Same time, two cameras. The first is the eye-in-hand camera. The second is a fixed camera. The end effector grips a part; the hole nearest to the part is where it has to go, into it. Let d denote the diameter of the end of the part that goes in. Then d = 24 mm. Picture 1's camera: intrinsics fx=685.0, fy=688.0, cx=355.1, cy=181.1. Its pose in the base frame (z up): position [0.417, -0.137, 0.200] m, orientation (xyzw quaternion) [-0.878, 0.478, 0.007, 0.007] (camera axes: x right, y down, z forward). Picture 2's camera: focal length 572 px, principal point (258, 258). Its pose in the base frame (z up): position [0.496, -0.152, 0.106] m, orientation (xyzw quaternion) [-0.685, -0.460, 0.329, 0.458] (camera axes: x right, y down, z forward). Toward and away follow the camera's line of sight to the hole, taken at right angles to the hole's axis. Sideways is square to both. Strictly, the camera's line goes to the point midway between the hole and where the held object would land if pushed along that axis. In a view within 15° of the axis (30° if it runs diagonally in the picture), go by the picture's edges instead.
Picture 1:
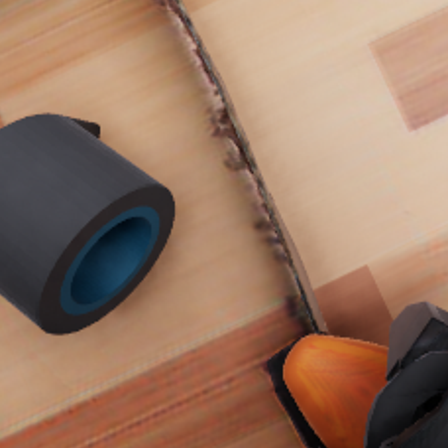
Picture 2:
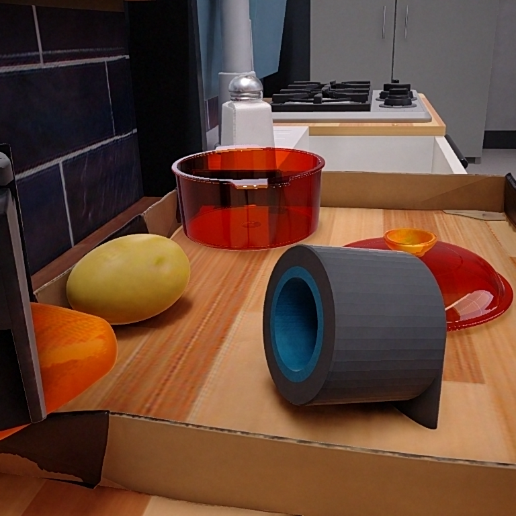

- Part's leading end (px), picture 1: (290, 351)
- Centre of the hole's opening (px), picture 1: (113, 260)
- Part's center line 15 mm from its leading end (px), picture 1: (343, 387)
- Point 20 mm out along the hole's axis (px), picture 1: (173, 306)
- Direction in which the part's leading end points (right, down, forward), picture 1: [-0.83, -0.55, 0.02]
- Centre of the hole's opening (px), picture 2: (294, 323)
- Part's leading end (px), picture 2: (116, 342)
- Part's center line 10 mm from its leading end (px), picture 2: (72, 350)
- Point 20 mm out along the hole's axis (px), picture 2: (227, 322)
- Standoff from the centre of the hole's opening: 49.9 mm
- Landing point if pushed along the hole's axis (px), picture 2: (305, 341)
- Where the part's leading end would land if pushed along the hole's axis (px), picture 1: (133, 234)
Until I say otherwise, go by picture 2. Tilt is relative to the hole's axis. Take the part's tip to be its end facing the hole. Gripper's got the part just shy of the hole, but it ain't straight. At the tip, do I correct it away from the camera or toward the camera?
Away
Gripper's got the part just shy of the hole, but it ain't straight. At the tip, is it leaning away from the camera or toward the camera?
Toward
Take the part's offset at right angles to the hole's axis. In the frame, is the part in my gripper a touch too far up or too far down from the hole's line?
down
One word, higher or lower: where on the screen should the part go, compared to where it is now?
higher
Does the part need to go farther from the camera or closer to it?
Farther from the camera, by 6.4 mm.
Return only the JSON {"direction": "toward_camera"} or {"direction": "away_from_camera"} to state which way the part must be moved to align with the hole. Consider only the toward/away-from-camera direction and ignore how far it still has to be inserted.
{"direction": "away_from_camera"}
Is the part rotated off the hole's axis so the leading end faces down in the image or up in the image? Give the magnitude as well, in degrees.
11° up
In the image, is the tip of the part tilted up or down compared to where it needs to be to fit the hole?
up
